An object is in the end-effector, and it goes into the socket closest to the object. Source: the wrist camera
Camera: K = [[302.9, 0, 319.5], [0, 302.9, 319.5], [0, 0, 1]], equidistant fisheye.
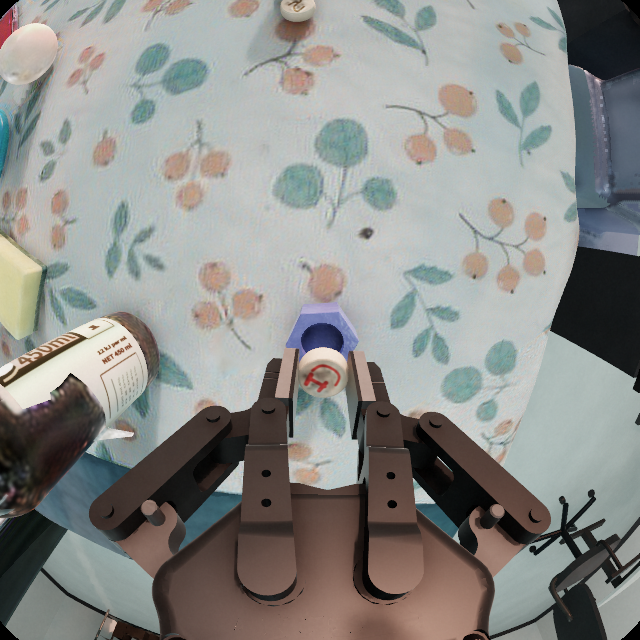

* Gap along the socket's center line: 0.032 m
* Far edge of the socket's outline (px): [322, 363]
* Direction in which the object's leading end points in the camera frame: [0.01, -0.43, 0.90]
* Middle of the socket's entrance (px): [322, 343]

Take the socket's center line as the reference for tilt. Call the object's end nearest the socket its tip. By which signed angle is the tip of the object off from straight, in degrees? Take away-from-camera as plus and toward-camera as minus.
-9.2°
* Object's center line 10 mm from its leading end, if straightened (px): [323, 376]
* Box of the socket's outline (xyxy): [300, 322, 343, 363]
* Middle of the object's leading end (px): [323, 367]
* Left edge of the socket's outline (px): [300, 343]
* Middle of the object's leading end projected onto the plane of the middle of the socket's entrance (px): [323, 344]
